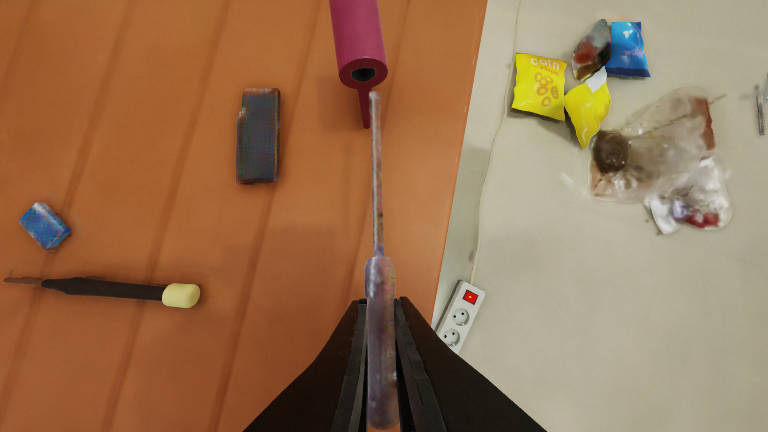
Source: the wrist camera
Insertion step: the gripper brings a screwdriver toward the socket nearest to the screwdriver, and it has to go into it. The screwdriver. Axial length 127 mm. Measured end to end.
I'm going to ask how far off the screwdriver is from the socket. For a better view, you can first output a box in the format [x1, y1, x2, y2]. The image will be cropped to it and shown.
[320, 50, 430, 160]
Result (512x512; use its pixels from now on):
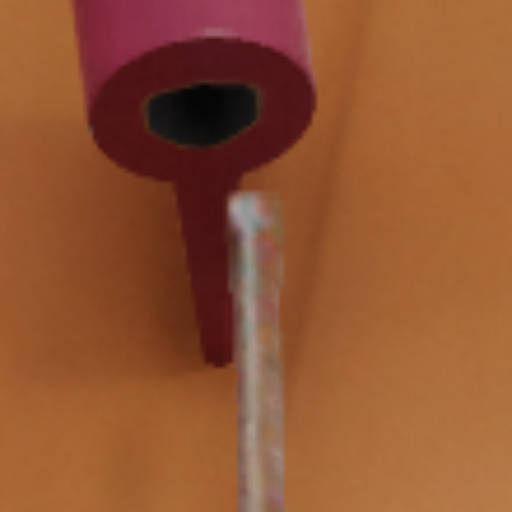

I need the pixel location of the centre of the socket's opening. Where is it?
(203, 117)

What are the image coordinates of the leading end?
(253, 198)

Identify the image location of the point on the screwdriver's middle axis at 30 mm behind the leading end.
(261, 483)

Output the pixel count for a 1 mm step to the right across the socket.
10.7

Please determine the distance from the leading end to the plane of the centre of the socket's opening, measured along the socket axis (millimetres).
6.8 mm

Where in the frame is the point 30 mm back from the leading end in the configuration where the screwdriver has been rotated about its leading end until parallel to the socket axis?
(297, 501)

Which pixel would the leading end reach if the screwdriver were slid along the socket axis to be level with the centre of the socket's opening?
(244, 131)

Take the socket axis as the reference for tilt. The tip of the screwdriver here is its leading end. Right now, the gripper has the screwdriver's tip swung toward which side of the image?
Right

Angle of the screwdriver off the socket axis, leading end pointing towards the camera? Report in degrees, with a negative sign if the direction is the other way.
-9.4

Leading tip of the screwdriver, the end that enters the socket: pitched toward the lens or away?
Away

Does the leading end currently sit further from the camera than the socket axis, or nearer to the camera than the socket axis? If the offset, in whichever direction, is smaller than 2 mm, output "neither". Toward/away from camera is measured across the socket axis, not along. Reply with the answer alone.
Further

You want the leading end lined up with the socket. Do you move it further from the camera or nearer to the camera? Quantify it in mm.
Nearer, 3.1 mm
